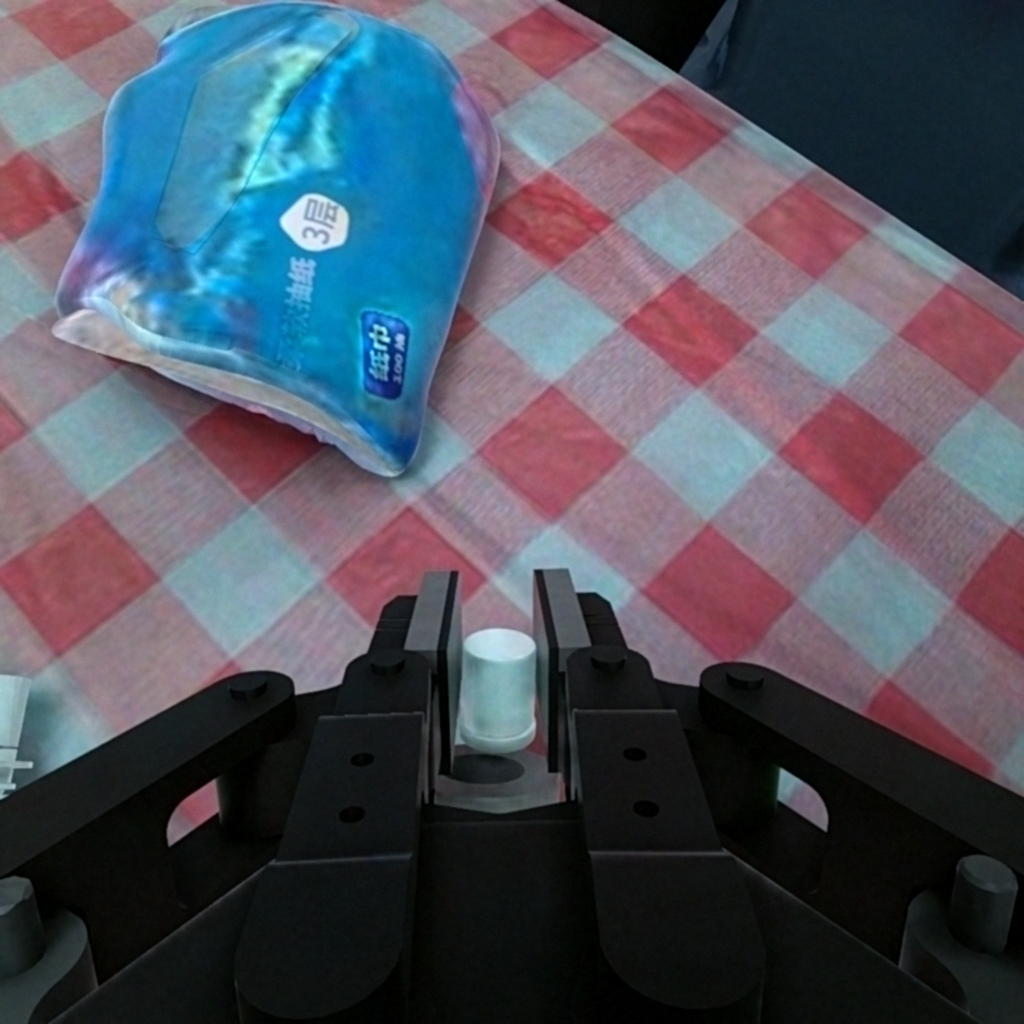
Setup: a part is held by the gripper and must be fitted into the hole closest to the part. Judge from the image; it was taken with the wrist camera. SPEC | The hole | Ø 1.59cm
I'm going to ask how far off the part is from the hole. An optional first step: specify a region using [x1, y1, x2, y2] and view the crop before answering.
[340, 620, 610, 890]
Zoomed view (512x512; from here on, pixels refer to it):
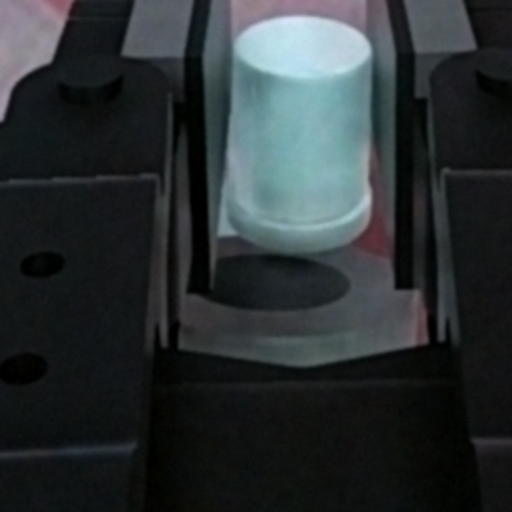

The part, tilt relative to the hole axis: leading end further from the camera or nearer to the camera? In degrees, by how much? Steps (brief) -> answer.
If it were straight, the part would be seen about 73° from end-on
It's seen about 58° from end-on
Its back end leans 73 - 58 = 15° nearer to the camera, so its leading end points further from the camera
Final answer: Further, 15°

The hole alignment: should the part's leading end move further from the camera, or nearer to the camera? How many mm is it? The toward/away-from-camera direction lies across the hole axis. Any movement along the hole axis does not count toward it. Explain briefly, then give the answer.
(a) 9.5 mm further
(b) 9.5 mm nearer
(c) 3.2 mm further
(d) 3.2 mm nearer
Leading end at (297, 212), hole at (268, 281)
Gap along the axis ≈ 4.0 mm
Pushed straight in, it lands at (295, 250)
Its miss has a component of 31.9 px further from the camera
Scale that way ≈ 3.36 px/mm
Offset = 31.9 / 3.36 = 9.5 mm
Final answer: b

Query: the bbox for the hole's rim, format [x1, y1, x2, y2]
[185, 254, 350, 311]

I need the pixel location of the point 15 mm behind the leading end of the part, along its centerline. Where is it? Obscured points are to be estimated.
(301, 80)

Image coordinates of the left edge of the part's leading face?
(224, 209)

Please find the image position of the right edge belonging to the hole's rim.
(350, 284)

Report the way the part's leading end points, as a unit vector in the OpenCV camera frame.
[-0.03, 0.95, 0.30]

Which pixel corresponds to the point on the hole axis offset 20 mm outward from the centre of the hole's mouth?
(277, 74)

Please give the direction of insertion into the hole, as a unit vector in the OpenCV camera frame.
[-0.05, 1.00, 0.03]

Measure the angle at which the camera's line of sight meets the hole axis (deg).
71°

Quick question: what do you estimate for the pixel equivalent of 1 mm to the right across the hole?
10.4

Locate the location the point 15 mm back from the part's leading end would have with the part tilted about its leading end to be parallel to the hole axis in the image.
(304, 66)

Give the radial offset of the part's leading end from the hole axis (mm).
9.8 mm
